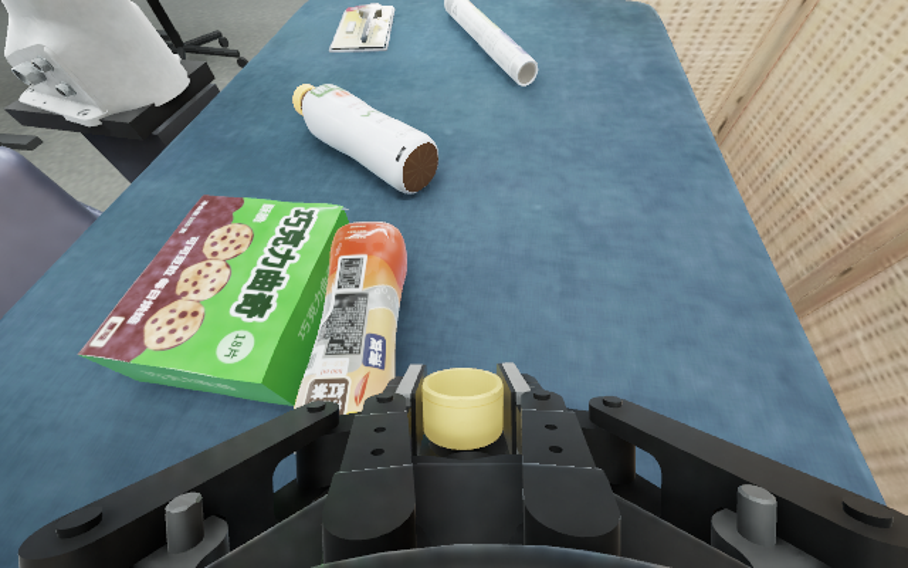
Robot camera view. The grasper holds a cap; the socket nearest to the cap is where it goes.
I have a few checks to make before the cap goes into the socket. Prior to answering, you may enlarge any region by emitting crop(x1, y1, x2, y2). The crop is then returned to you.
crop(380, 350, 560, 530)
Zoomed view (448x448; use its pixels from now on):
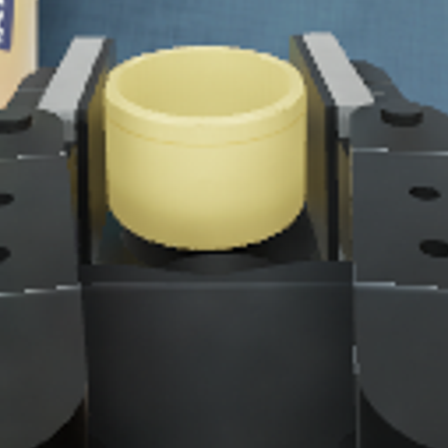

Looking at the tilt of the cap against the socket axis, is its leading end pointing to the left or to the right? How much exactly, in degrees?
left, 1°

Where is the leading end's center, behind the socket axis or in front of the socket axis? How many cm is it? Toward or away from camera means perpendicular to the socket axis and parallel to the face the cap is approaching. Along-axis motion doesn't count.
in front, 0.16 cm

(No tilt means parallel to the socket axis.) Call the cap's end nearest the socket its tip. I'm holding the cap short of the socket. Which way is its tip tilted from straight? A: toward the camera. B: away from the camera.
B

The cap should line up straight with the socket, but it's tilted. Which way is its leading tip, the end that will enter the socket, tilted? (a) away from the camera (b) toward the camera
a

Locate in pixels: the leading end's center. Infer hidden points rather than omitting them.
(206, 197)

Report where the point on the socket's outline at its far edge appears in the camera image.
(220, 189)

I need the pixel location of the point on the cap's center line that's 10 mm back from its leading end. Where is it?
(205, 135)

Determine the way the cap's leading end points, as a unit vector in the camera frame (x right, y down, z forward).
[0.02, 0.99, 0.10]

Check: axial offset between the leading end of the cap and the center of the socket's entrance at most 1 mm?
no

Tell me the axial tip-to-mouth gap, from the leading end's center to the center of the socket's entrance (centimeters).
0.56 cm

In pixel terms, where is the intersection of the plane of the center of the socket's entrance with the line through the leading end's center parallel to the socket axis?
(206, 233)
